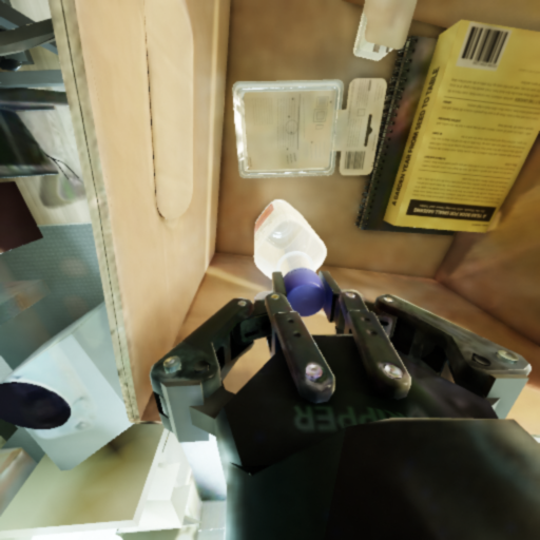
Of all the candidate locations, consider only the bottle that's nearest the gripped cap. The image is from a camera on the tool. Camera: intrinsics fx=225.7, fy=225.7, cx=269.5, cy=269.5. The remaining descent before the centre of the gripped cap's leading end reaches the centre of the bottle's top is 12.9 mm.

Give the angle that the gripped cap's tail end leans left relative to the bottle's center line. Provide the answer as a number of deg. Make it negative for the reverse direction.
1

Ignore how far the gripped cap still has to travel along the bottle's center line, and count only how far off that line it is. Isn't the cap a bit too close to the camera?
Yes

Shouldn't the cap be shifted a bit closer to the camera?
No

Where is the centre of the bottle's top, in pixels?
[298, 279]

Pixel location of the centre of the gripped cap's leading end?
[300, 284]

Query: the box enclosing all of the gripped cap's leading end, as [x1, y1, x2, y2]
[280, 266, 319, 300]

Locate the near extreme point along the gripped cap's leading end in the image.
[294, 267]

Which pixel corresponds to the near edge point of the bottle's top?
[294, 267]

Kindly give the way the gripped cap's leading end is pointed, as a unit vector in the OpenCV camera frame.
[-0.03, -0.45, 0.89]

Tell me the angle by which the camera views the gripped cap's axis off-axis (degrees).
32

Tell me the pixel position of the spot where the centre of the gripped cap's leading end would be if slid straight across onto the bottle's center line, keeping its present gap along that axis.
[301, 287]

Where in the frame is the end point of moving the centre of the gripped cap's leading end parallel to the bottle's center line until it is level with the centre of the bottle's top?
[297, 276]
